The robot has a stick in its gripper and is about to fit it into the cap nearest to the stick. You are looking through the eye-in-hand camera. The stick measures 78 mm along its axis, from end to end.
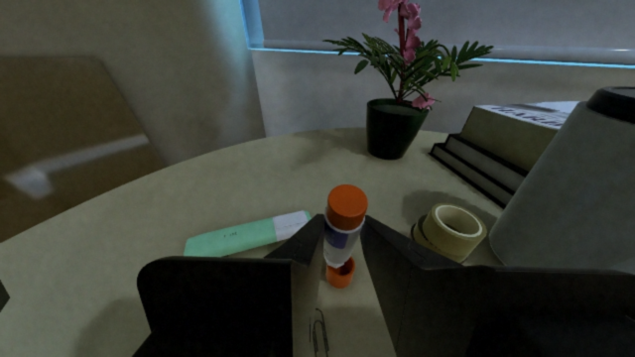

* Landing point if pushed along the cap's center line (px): [334, 259]
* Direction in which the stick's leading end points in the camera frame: [0.00, 0.65, 0.76]
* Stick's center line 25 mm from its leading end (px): [337, 244]
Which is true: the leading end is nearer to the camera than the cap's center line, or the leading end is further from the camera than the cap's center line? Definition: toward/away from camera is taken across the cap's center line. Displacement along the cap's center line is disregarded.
Further
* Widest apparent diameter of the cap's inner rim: 25 px
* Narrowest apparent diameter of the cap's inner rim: 22 px
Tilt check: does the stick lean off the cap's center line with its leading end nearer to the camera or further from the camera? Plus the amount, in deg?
Further, 12.7°
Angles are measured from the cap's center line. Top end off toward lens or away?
toward
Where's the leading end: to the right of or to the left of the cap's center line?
Left
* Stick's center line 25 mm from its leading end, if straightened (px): [338, 236]
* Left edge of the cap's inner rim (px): [329, 260]
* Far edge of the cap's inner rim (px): [342, 252]
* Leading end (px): [335, 256]
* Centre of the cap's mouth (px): [340, 263]
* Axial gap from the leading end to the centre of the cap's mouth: 3.9 mm
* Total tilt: 12.9°
